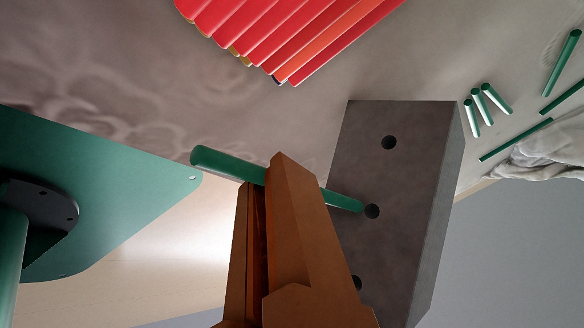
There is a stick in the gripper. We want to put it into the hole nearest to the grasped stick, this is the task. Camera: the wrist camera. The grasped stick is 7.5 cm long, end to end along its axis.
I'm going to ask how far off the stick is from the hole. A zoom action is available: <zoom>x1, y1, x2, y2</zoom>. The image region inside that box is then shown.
<zoom>290, 160, 390, 260</zoom>
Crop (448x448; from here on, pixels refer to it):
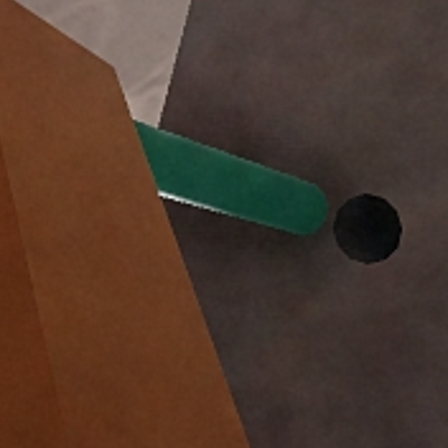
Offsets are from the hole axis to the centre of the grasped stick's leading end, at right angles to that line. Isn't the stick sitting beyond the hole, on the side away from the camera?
Yes
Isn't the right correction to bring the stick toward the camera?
Yes
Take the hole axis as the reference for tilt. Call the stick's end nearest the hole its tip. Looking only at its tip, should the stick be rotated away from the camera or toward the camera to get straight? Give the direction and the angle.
Away from the camera, 5°
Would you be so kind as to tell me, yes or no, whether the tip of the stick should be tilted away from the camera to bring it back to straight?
Yes
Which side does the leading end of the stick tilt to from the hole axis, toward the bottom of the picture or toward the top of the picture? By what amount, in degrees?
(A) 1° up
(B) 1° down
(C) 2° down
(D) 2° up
C
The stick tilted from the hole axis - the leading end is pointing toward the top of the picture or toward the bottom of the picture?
Down
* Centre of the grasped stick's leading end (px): (305, 208)
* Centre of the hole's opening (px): (367, 228)
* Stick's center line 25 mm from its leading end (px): (157, 161)
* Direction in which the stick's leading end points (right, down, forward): [0.65, 0.27, 0.71]
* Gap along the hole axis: 1 mm
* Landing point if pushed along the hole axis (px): (307, 209)
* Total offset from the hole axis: 6 mm
